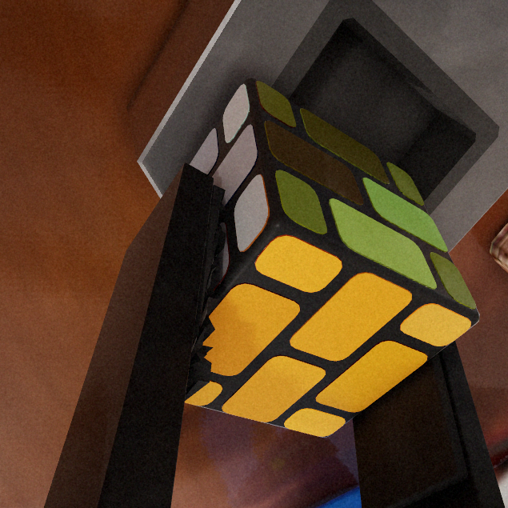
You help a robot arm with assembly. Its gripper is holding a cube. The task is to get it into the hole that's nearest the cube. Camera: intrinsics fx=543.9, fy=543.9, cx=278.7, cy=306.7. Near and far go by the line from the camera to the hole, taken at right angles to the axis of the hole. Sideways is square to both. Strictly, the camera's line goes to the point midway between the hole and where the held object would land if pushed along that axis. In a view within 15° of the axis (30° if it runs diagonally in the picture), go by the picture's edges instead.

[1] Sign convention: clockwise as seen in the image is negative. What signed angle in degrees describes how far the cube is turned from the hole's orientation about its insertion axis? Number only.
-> 5
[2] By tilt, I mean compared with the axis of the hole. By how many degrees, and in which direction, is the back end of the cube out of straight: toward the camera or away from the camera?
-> 3°, away from the camera
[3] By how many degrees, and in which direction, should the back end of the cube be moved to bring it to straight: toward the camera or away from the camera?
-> 3°, toward the camera
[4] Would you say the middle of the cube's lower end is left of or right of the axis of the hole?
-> left
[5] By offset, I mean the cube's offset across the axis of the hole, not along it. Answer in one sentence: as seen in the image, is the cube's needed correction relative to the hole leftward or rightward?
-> Its needed correction is rightward.
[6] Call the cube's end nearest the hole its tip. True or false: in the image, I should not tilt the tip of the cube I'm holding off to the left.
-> False
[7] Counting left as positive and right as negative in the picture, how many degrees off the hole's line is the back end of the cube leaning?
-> 13°
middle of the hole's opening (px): [353, 167]
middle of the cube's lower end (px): [276, 204]
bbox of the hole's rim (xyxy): [218, 12, 479, 278]
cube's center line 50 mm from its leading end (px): [306, 347]
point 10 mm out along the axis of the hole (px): [367, 181]
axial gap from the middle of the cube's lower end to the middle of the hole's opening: 7.0 mm
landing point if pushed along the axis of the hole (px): [269, 193]
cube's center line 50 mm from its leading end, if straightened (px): [343, 313]
